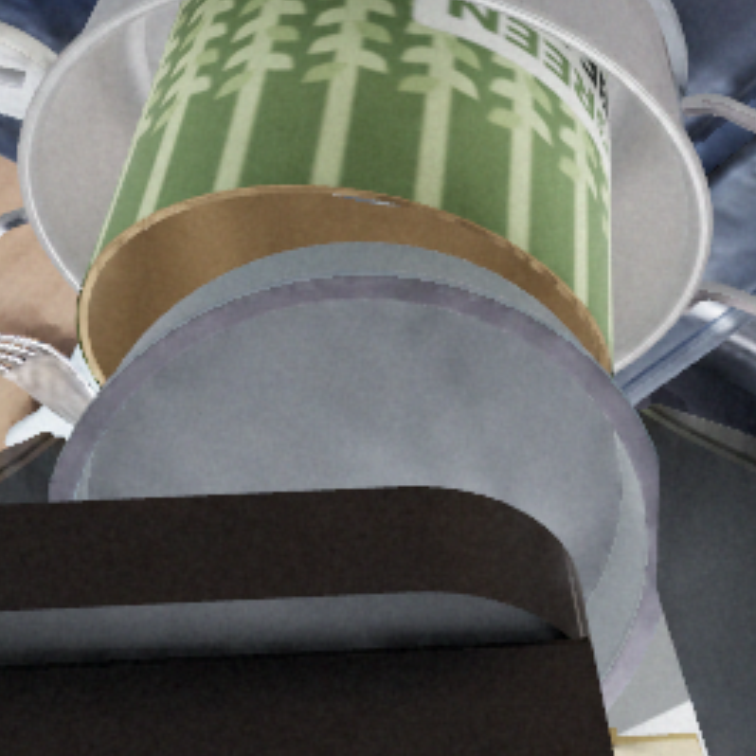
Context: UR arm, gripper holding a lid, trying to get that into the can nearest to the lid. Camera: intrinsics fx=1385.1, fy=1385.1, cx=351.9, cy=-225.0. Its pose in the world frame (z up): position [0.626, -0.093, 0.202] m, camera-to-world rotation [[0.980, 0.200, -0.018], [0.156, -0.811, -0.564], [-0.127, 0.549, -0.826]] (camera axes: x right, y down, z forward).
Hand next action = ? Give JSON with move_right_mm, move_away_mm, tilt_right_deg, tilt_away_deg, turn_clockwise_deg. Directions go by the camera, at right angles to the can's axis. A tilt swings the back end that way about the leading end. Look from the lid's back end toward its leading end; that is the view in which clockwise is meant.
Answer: {"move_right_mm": -3.7, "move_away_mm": 0.7, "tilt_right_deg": -7, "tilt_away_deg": 23, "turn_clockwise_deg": 0}
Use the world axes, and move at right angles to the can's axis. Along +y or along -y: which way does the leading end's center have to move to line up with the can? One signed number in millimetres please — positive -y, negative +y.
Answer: 1
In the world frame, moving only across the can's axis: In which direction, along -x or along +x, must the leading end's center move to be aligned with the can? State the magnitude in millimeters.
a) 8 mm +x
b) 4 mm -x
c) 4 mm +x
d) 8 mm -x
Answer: b
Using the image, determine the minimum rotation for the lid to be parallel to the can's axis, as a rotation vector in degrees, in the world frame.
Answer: [23, -5, 0]
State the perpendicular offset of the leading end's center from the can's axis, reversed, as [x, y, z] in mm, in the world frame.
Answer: [-3.7, -0.9, 0.0]
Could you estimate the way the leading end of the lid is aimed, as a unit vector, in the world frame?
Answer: [-0.09, -0.39, -0.92]
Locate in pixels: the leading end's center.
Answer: x=355, y=486
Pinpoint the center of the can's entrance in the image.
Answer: x=339, y=366
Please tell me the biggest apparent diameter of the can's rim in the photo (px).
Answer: 521
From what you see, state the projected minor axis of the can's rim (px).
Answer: 305
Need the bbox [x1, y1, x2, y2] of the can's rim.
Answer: [86, 193, 601, 507]
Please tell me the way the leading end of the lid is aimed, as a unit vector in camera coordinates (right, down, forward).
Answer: [-0.03, -0.20, 0.98]
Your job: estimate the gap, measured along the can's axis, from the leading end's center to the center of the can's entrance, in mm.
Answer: 14
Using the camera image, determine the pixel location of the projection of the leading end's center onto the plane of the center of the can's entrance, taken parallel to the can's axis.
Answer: x=371, y=368
